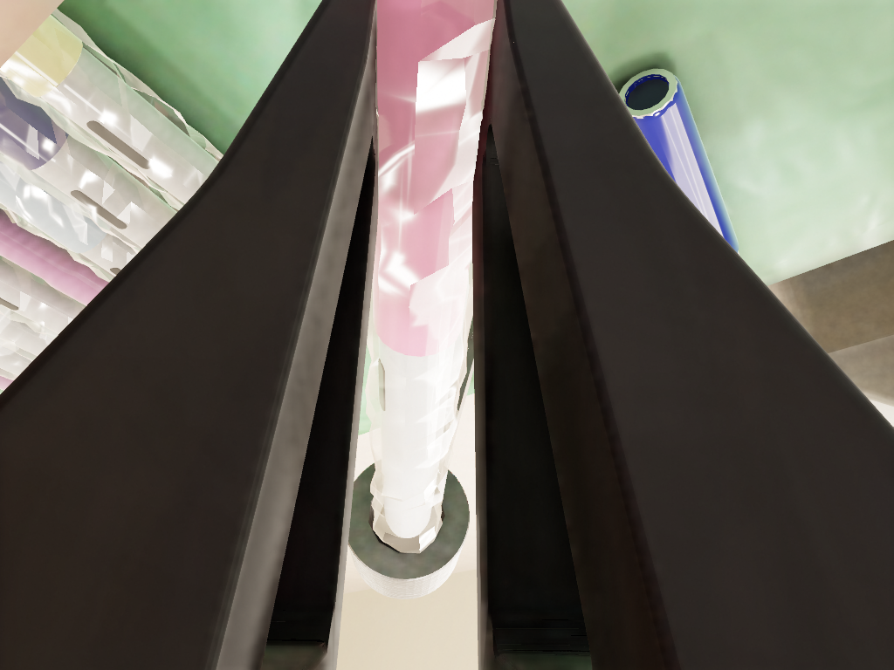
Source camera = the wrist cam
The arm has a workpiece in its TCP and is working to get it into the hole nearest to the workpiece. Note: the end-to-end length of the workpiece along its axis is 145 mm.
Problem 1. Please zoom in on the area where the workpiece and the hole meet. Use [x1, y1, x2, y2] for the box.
[310, 400, 580, 670]
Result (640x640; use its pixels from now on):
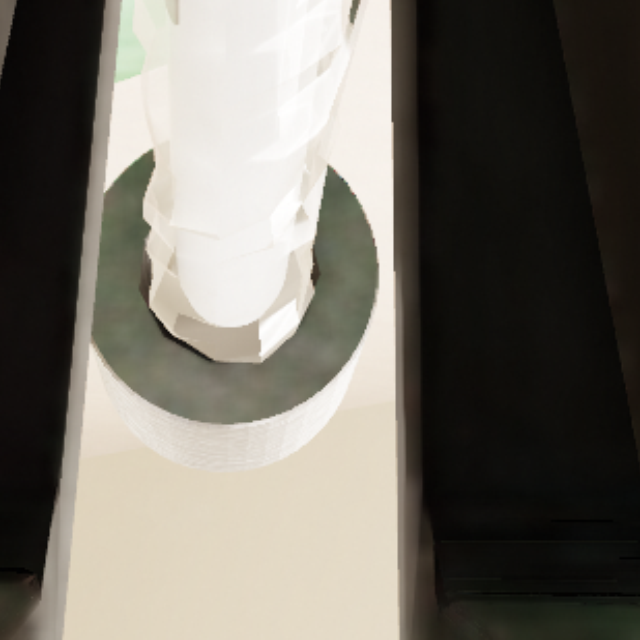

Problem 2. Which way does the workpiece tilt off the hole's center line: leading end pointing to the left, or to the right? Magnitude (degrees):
0 deg

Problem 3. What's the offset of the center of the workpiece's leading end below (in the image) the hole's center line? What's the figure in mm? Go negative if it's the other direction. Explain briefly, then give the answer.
Leading end at (231, 288), hole at (229, 269)
Gap along the axis ≈ 3.5 mm
Pushed straight in, it lands at (231, 296)
Its miss has a component of 27.0 px toward the bottom of the picture
Scale that way ≈ 9.63 px/mm
Offset = 27.0 / 9.63 = 2.8 mm
Answer: 2.8

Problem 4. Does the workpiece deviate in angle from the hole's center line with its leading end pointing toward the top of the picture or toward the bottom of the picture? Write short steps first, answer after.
Leading end at (231, 288)
50 mm back along its center line: (244, 46)
If it were straight, that would be at (236, 128)
The difference has a component of 83.3 px toward the top of the picture
At about 12.44 px/mm, that's 83.3 / 12.44 = 6.7 mm
Its tail end leans asin(6.7 / 50) = 8° that way, so its leading end points toward the bottom of the picture
Answer: Down

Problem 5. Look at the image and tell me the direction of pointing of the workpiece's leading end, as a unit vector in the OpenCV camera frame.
[-0.07, 0.59, 0.80]

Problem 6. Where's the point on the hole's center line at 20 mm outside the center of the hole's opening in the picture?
(230, 215)

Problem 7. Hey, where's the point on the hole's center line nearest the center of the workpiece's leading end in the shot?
(229, 260)

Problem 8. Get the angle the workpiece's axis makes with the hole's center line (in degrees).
8 deg
